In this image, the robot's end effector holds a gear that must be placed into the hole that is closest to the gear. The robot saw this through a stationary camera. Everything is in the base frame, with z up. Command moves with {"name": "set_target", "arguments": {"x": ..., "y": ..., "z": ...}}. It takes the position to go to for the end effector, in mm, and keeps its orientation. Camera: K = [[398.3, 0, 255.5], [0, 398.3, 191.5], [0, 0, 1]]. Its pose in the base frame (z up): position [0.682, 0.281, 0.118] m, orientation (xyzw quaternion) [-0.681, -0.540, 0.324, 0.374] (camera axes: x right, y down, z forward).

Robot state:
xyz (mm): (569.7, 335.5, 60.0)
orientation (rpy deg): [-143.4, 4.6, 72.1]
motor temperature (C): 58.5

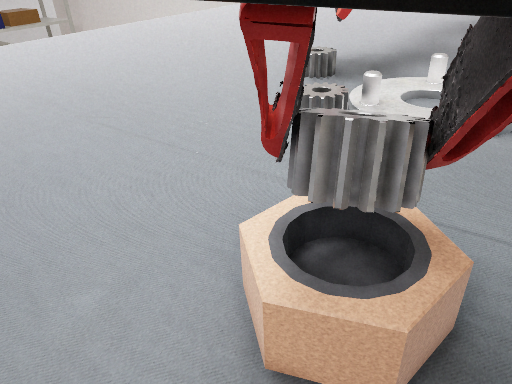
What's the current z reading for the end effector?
60.0 mm
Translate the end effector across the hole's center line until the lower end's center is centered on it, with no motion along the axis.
{"name": "set_target", "arguments": {"x": 572.3, "y": 334.5, "z": 60.0}}
